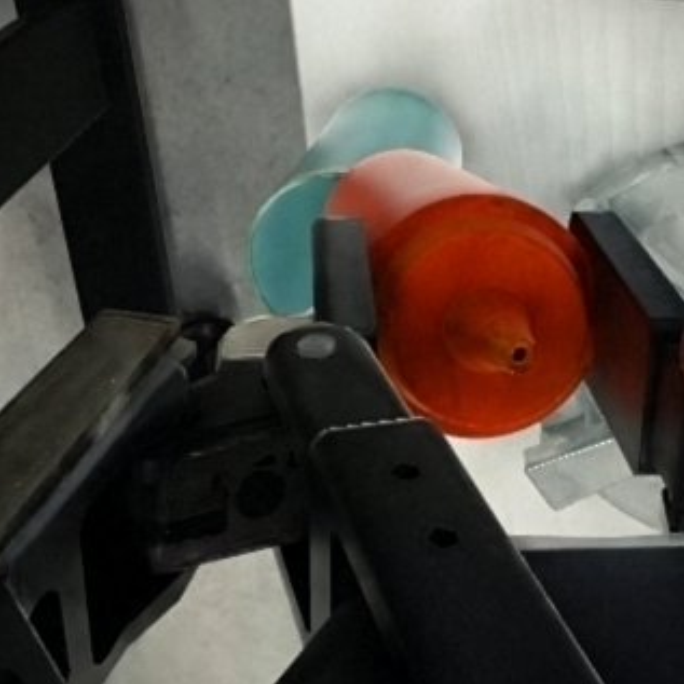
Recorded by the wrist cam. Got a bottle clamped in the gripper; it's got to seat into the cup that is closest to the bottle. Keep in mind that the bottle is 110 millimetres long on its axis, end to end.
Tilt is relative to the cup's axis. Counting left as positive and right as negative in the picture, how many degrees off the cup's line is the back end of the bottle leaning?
-9°

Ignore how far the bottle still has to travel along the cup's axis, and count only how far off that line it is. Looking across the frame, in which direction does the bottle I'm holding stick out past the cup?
To the right.

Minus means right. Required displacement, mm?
8.6 mm

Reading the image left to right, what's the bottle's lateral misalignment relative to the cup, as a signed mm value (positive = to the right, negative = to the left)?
+8.6 mm

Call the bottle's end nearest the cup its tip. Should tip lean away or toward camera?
toward

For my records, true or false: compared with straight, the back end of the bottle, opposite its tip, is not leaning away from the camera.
True

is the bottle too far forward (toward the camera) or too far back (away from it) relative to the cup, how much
too far forward, 19.3 mm

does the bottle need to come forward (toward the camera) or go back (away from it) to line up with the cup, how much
back, 19.3 mm

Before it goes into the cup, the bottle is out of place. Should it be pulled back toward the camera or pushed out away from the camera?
Pushed out
